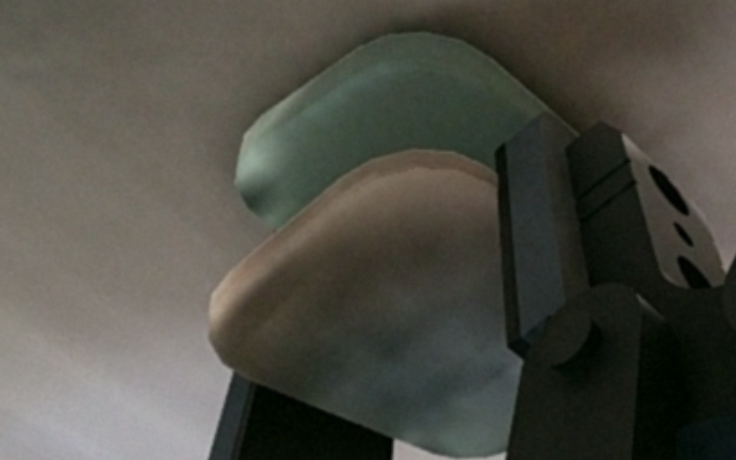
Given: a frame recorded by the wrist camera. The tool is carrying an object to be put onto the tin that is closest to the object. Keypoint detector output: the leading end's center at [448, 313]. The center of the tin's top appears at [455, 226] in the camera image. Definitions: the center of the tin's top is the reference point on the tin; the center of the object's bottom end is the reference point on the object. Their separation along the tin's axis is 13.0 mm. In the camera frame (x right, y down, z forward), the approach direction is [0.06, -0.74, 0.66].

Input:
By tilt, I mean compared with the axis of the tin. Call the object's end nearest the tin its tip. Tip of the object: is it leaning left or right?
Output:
Left.

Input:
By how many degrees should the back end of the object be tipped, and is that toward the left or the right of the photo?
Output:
14°, toward the left.

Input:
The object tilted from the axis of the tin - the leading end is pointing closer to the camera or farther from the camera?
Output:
Farther

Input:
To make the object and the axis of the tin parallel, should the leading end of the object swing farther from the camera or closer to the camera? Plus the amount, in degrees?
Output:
Closer, 6°

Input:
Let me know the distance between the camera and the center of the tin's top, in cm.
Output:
13.6 cm

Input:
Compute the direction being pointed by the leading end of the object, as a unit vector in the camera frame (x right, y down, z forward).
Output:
[-0.19, -0.67, 0.72]

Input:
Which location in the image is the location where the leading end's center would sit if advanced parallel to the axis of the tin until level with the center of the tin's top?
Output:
[455, 230]
